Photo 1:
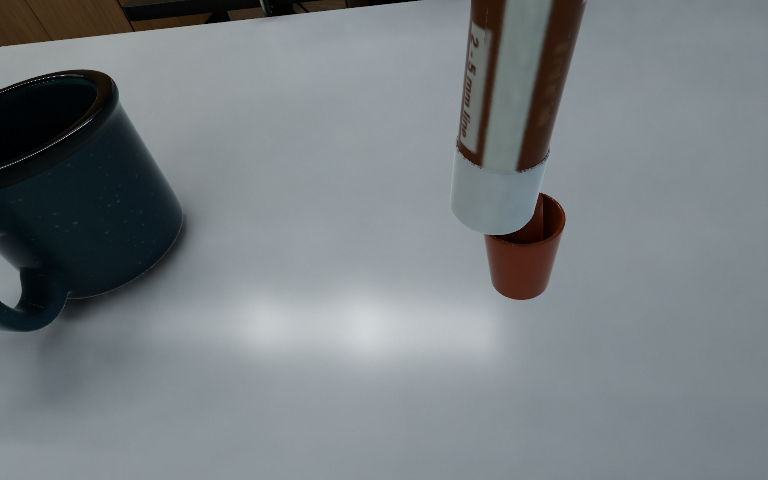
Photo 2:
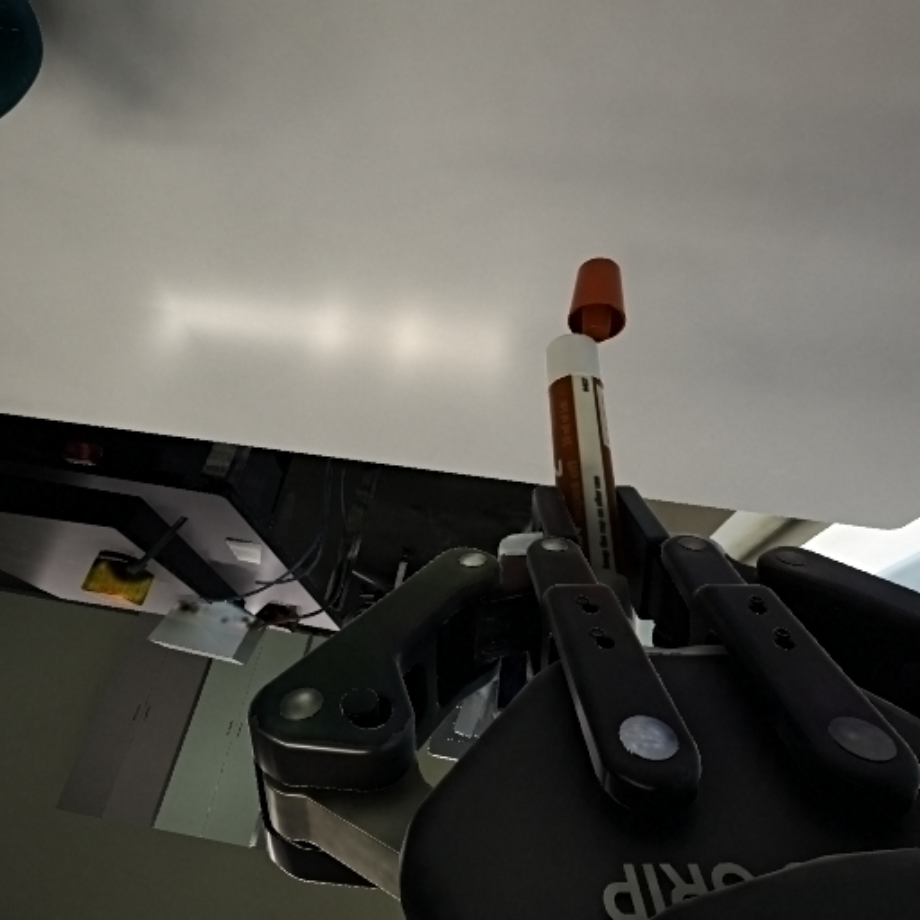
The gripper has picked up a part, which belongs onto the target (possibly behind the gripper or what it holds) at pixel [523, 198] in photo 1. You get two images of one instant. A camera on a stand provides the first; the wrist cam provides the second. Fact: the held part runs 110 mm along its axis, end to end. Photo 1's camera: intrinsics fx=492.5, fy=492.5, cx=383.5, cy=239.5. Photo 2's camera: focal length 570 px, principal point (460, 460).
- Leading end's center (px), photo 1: (490, 207)
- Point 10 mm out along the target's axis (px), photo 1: (524, 163)
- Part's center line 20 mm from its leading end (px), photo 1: (504, 129)
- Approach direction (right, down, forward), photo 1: [0.17, 0.68, 0.71]
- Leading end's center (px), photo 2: (571, 350)
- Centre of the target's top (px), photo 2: (595, 334)
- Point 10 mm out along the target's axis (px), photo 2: (594, 358)
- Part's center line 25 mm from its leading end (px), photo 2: (577, 411)
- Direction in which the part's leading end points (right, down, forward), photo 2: [0.02, -0.87, 0.50]
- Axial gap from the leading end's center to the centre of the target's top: 2.8 mm
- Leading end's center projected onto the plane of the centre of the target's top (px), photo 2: (571, 343)
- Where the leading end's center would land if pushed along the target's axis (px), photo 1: (491, 216)
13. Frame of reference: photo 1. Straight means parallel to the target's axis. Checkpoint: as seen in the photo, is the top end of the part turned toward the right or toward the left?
right
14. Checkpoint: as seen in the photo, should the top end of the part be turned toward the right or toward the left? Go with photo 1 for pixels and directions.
left
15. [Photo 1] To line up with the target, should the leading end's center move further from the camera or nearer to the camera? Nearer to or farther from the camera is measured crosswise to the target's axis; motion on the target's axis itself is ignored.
Further
